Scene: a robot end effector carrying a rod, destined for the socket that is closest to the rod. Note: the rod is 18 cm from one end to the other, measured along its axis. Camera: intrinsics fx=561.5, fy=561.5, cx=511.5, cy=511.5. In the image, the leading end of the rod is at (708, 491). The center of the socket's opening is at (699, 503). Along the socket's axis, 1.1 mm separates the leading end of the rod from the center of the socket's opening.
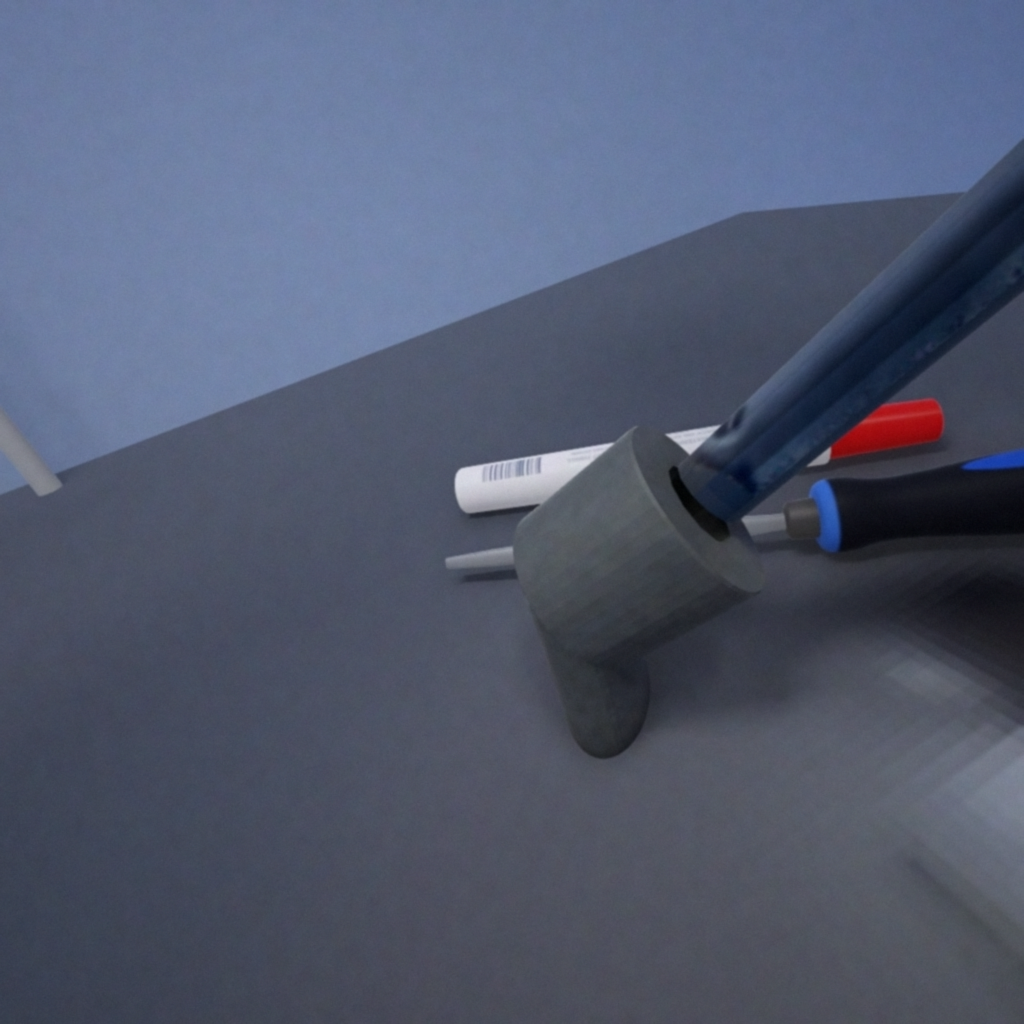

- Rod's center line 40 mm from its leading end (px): (926, 300)
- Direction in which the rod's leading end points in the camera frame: [-0.55, 0.63, 0.55]
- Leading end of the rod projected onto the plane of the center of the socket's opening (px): (703, 495)
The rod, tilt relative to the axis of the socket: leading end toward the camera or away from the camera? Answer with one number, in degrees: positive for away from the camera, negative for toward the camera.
4
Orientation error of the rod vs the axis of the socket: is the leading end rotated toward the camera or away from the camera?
Away
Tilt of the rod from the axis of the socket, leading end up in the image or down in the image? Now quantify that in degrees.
Down, 6°
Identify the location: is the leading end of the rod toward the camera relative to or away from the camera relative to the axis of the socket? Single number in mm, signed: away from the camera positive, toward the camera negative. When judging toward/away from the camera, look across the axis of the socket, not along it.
4.7
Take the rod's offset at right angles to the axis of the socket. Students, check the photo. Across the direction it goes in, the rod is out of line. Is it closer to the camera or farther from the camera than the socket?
Farther
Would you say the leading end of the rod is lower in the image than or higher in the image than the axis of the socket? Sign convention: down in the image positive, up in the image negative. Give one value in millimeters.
-0.8
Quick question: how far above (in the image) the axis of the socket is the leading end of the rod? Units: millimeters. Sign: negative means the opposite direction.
0.8
